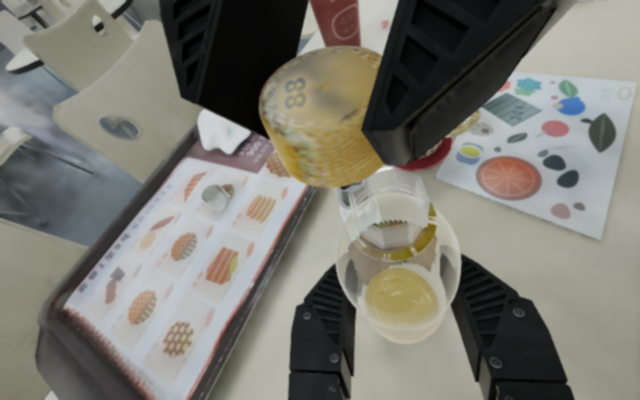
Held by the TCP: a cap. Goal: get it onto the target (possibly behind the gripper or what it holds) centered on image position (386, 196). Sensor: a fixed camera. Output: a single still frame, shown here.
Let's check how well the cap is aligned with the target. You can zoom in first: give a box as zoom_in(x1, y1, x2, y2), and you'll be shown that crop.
zoom_in(240, 60, 480, 300)
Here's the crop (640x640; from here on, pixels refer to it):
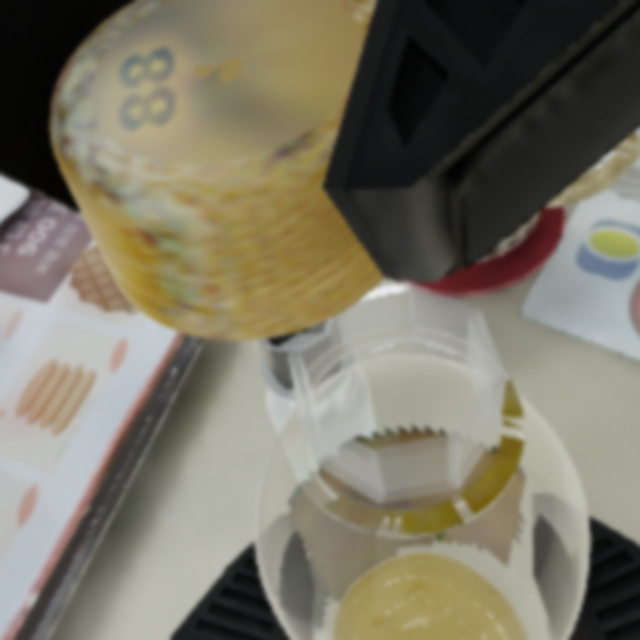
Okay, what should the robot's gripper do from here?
Tilt the cap's tail end 4 deg left and 2 deg away from the camera, pivoting on its leading end. Move the cap 10.6 mm right and 5.7 mm toward the camera. Then push it straight on.
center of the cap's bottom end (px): [254, 212]
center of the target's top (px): [390, 363]
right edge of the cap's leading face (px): [411, 179]
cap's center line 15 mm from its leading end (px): [226, 83]
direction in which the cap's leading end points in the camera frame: [0.20, 0.50, 0.84]
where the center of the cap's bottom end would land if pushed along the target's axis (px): [296, 345]
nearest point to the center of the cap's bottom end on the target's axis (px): [373, 226]
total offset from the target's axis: 12.0 mm
